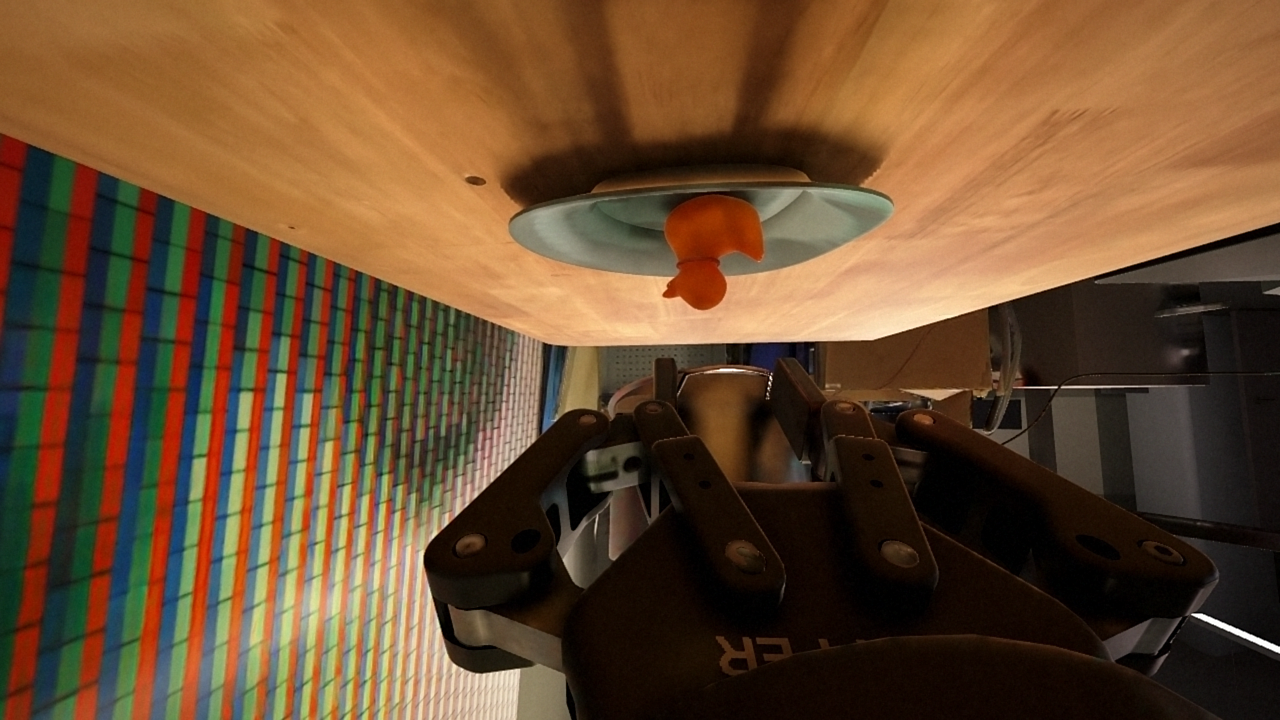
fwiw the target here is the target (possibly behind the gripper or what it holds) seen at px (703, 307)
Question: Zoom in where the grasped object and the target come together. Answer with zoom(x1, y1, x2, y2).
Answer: zoom(580, 210, 910, 540)
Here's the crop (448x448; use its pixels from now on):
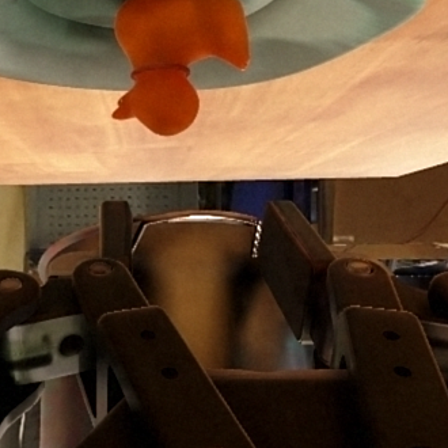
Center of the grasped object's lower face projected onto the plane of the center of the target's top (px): [168, 133]
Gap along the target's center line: 49.6 mm
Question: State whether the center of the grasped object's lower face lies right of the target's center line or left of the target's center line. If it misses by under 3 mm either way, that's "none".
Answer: none
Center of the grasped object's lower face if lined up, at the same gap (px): [170, 269]
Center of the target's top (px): [167, 132]
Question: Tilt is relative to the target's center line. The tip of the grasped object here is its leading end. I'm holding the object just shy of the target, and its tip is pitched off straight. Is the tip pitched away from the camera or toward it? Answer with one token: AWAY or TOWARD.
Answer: AWAY
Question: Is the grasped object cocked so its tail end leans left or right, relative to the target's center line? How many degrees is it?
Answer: 2° right
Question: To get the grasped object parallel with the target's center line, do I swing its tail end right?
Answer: No
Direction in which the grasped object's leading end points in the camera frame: [0.00, -0.89, 0.45]
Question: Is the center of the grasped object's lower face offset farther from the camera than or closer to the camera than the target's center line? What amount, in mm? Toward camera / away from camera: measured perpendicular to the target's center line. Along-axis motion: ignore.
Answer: Hard to tell from this view: somewhere between 4.0 mm closer and 7.0 mm farther. A closer look or another angle would help.
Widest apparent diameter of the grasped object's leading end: 272 px
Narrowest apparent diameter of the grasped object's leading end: 98 px
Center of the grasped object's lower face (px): [171, 269]
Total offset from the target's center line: 1.5 mm
